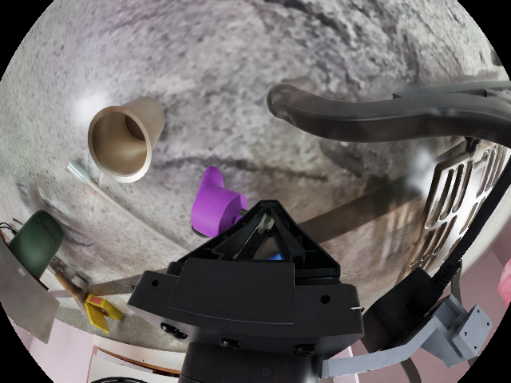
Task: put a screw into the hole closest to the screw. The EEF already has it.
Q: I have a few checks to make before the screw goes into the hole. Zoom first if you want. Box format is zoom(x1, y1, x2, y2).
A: zoom(210, 170, 310, 270)
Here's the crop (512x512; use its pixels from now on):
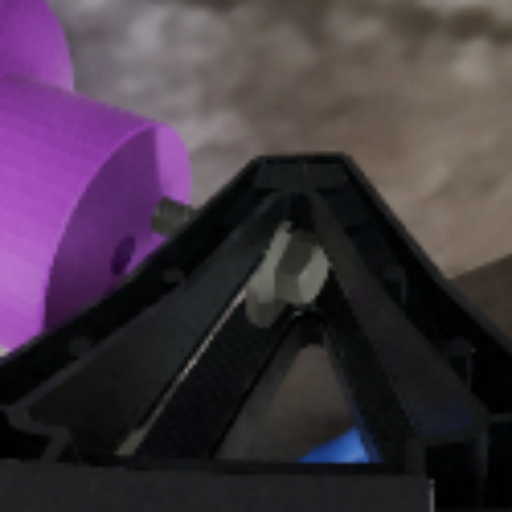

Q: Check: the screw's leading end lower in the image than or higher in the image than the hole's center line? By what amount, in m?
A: Higher, 0.008 m

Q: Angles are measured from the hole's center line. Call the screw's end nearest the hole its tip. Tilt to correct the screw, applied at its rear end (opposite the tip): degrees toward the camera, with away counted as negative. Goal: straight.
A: -5°
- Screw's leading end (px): (157, 213)
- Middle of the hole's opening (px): (123, 255)
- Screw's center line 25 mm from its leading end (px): (305, 269)
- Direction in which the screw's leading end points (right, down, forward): [-0.85, -0.27, 0.45]
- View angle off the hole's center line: 65 deg
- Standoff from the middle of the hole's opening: 0.003 m
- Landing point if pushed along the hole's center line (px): (141, 207)
